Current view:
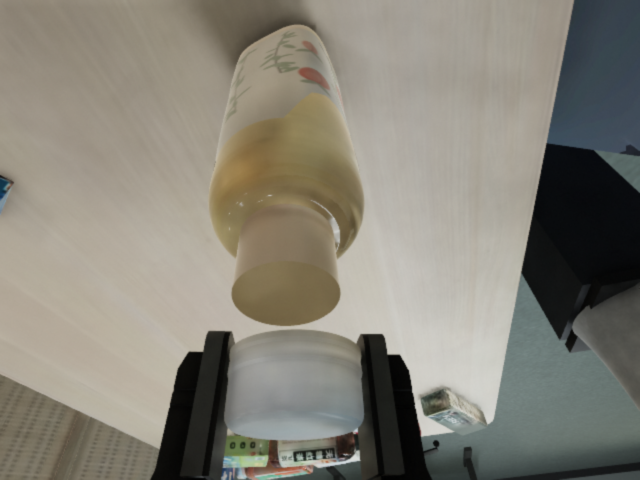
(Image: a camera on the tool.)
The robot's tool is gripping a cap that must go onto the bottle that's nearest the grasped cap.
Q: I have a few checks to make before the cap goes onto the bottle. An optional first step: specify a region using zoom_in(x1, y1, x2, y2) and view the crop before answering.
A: zoom_in(120, 190, 400, 470)
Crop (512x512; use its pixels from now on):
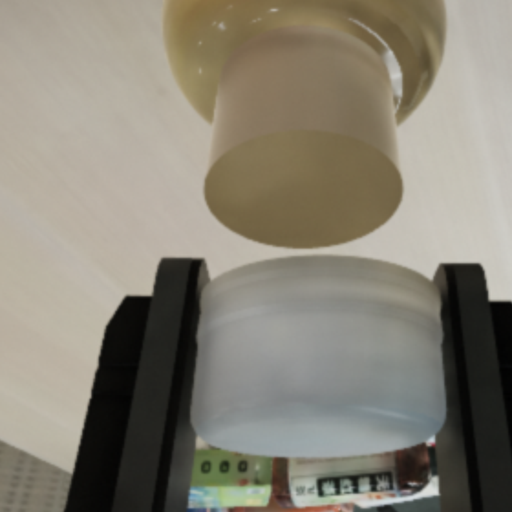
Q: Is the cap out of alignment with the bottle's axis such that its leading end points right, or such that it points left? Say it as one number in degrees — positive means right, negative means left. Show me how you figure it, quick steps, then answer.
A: Leading end at (321, 302)
20 mm back along its center line: (319, 430)
If it were straight, that would be at (322, 425)
The difference has a component of 2.5 px left
At about 6.55 px/mm, that's 2.5 / 6.55 = 0.4 mm
Its tail end leans asin(0.4 / 20) = 1° that way, so its leading end points right
Final answer: +1
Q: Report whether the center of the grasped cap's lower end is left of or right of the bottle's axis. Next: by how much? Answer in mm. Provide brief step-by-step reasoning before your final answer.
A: Leading end at (321, 302), bottle at (304, 195)
Gap along the axis ≈ 15.3 mm
Pushed straight on, it lands at (320, 227)
Its miss has a component of 16.3 px right
Scale that way ≈ 5.48 px/mm
Offset = 16.3 / 5.48 = 3.0 mm
Final answer: Right, 3.0 mm
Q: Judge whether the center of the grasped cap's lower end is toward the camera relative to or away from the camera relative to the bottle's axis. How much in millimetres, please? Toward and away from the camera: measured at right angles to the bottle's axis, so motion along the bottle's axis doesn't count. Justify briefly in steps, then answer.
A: Leading end at (321, 302), bottle at (304, 195)
Gap along the axis ≈ 15.3 mm
Pushed straight on, it lands at (320, 227)
Its miss has a component of 31.5 px away from the camera
Scale that way ≈ 3.15 px/mm
Offset = 31.5 / 3.15 = 10.0 mm
Final answer: Away, 10.0 mm
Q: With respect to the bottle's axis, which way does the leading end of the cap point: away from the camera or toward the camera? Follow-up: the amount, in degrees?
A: Toward, 8°
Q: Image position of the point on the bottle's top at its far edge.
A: (305, 249)
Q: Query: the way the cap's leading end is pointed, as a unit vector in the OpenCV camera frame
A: [-0.03, -0.80, 0.60]
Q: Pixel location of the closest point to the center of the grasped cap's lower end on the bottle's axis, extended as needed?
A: (303, 273)
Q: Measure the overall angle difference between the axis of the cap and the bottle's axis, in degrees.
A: 8°
